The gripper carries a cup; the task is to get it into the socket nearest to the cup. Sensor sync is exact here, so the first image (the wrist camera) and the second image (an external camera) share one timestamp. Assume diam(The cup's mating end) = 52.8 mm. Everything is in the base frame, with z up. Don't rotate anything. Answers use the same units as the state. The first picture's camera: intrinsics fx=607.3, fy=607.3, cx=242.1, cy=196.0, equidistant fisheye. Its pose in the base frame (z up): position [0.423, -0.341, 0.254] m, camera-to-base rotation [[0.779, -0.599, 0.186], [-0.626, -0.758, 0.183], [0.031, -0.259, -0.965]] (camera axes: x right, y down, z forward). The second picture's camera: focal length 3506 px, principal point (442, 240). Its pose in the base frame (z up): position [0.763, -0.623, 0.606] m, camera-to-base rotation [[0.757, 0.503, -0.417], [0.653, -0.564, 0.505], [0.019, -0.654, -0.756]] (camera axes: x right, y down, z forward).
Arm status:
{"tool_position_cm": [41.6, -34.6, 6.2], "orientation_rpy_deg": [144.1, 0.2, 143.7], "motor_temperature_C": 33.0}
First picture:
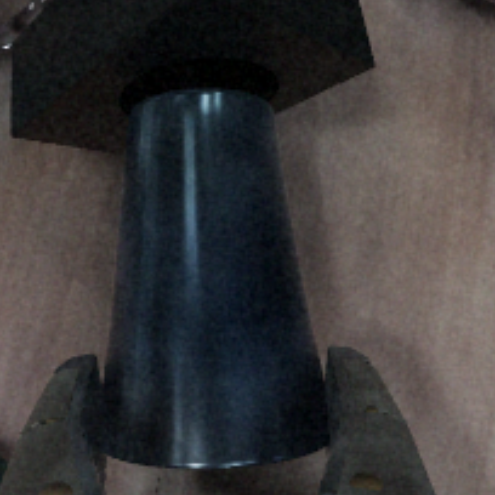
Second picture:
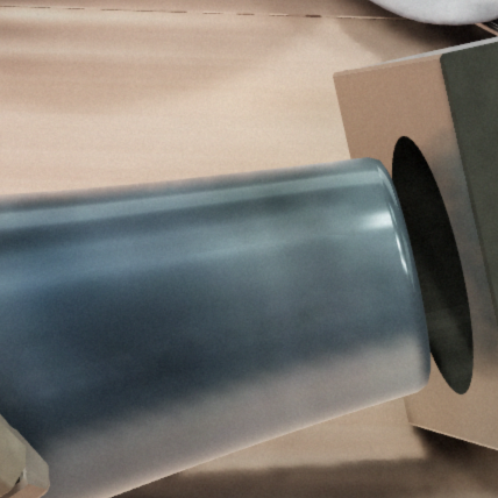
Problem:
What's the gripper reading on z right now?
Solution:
6.2
